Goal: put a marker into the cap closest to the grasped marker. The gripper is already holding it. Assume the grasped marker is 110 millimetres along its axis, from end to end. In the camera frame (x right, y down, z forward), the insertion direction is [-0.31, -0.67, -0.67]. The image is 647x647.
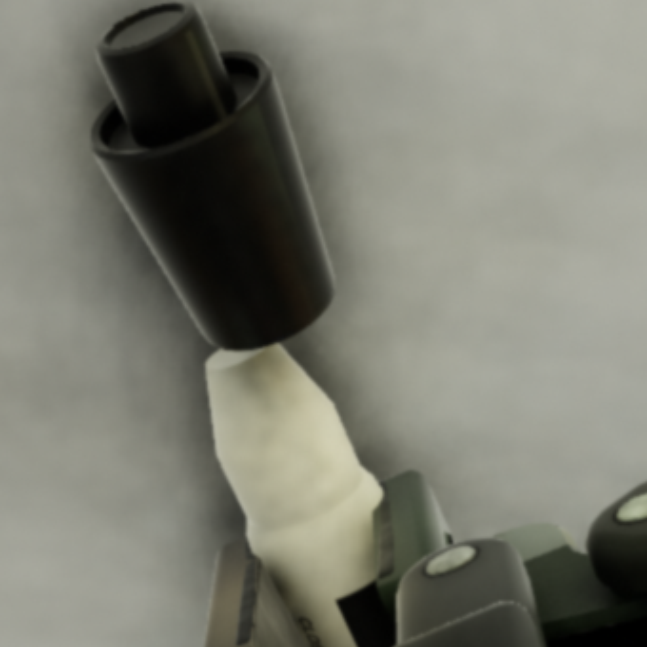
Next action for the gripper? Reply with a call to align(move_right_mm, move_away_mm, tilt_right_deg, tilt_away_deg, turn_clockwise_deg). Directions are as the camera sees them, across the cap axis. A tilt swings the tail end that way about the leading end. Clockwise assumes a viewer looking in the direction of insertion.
align(4.9, -4.7, 0, 13, 0)

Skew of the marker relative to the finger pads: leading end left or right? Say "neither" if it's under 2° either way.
neither

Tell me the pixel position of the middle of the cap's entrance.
[267, 304]

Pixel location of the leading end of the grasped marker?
[238, 351]

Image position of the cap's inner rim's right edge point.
[331, 275]

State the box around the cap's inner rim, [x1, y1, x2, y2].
[203, 263, 333, 347]

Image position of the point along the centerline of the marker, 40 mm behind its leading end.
[371, 638]

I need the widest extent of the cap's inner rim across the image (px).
136 px

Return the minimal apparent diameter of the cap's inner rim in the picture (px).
68 px

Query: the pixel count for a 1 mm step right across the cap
9.6

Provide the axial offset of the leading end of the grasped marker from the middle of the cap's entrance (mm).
6 mm

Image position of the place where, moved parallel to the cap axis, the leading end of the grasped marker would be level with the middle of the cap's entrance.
[216, 303]

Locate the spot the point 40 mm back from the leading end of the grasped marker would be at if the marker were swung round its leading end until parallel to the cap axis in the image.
[355, 598]
